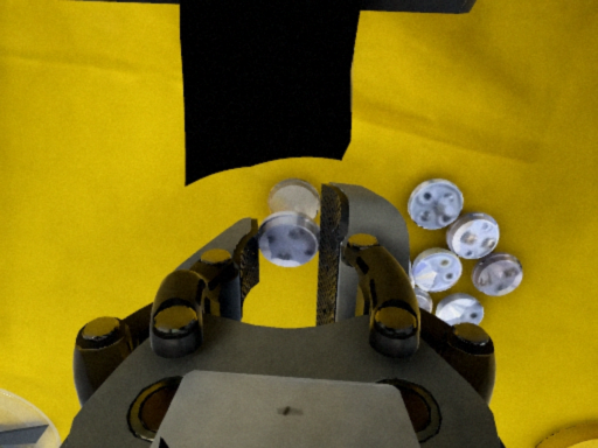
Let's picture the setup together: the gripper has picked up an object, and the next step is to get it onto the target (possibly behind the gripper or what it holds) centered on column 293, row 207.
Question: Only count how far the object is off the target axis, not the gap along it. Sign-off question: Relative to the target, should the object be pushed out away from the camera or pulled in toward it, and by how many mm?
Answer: Out away from the camera, 4.7 mm
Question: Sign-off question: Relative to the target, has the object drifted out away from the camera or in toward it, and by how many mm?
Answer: In toward the camera, 4.7 mm
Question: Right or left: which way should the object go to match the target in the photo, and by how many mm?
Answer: Right, 1.4 mm
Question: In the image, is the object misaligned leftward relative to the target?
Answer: Yes
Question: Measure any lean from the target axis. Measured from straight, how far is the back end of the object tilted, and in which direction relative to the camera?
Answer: 11.8°, away from the camera
